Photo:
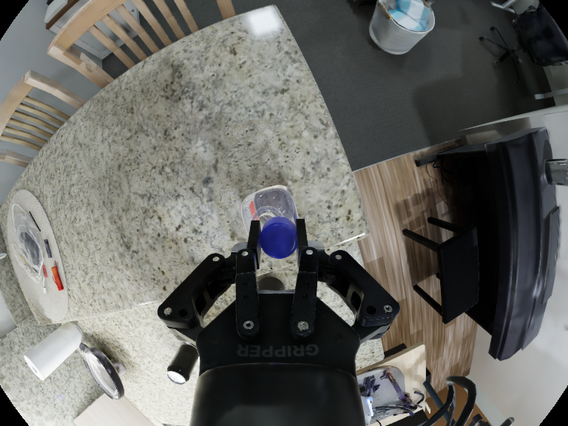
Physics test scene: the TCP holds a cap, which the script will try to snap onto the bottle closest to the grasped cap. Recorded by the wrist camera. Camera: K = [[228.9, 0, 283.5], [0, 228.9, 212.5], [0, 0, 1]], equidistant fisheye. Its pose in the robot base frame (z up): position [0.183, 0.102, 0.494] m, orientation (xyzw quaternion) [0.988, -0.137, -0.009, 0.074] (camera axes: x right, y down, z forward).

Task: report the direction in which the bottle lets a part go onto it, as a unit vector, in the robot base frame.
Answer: [0.00, 0.00, -1.00]

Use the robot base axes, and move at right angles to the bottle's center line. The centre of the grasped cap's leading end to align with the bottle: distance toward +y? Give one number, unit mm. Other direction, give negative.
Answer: 6.6

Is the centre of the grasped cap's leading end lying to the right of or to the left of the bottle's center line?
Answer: Right

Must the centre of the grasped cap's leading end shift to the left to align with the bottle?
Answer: Yes

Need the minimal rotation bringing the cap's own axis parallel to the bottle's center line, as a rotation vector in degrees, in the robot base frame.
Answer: [-3, 1, 0]

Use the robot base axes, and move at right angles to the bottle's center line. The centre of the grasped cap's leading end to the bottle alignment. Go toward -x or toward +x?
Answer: -x

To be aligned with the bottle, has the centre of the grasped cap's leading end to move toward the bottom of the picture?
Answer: No

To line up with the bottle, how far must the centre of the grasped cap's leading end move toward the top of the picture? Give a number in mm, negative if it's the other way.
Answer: 3.5

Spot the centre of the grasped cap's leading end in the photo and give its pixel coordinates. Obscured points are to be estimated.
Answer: (279, 233)

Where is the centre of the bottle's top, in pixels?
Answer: (266, 226)

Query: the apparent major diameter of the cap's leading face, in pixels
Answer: 36

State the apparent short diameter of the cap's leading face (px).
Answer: 34

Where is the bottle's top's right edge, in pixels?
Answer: (280, 226)

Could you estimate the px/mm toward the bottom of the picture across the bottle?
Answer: 1.1

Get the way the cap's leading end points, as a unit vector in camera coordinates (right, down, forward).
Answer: [0.00, -0.20, 0.98]

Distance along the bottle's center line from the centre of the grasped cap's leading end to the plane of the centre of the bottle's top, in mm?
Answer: Can't tell exactly when looking along the axis: probably 0 to 20 mm. A look from the side would help.

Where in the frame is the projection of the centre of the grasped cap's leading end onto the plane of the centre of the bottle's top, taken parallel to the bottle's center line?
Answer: (279, 230)
